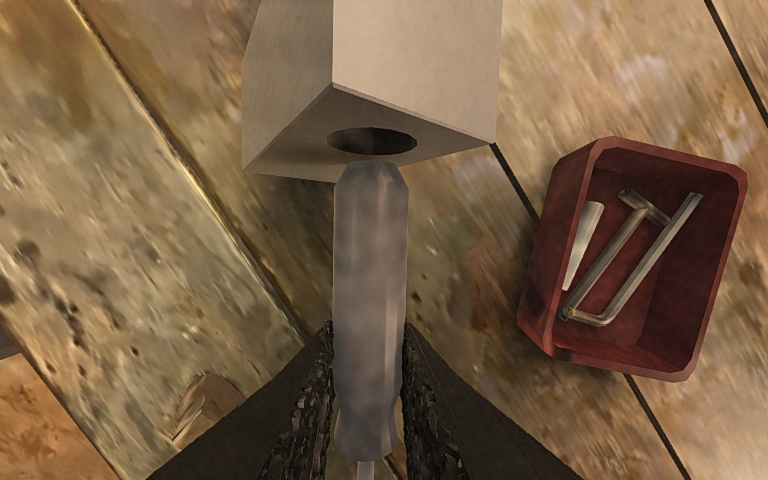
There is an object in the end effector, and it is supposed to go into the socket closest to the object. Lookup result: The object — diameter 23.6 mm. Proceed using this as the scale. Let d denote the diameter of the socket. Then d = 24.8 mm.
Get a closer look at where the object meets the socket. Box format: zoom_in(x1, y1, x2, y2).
zoom_in(230, 40, 640, 450)
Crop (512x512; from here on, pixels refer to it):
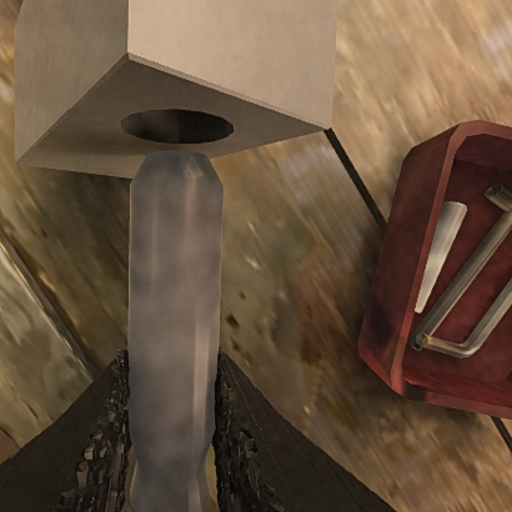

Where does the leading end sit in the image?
(177, 154)

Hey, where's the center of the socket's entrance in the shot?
(177, 129)

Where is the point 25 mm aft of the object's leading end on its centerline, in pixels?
(175, 251)

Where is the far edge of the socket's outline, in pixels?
(177, 144)

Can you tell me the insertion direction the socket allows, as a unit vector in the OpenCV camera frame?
[0.03, -1.00, -0.06]

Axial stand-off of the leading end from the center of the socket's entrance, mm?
3.0 mm

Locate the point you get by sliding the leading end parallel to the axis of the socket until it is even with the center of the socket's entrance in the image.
(178, 142)

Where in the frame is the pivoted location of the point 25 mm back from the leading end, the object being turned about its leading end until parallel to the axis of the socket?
(175, 251)

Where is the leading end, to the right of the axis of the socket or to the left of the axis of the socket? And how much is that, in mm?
0.2 mm right

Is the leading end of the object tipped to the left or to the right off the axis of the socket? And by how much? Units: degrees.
0 degrees

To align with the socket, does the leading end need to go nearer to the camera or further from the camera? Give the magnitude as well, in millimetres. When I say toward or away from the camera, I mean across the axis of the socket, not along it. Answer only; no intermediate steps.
10.5 mm nearer

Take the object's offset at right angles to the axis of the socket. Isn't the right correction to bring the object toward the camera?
Yes
